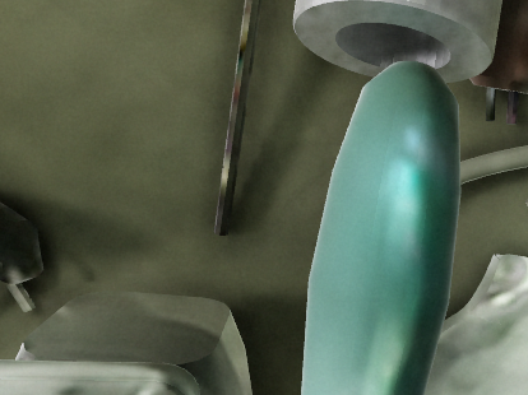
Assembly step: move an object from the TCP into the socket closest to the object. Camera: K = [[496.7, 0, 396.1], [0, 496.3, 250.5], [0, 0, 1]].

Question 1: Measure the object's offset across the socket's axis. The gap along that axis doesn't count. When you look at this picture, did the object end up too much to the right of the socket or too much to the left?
right
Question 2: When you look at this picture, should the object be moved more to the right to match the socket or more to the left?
left
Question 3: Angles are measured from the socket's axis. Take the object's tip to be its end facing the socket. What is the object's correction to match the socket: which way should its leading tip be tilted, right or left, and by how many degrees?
Left, 1.9 degrees
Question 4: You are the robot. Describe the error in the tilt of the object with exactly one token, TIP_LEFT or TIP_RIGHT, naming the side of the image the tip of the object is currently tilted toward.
TIP_RIGHT
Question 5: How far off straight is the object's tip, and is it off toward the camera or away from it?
10.1°, away from the camera
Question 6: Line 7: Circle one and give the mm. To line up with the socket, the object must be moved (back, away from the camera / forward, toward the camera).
Forward, toward the camera, 6 mm
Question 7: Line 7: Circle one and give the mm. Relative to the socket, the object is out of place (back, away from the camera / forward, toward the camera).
Back, away from the camera, 6 mm
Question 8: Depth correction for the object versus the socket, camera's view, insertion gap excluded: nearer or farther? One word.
nearer
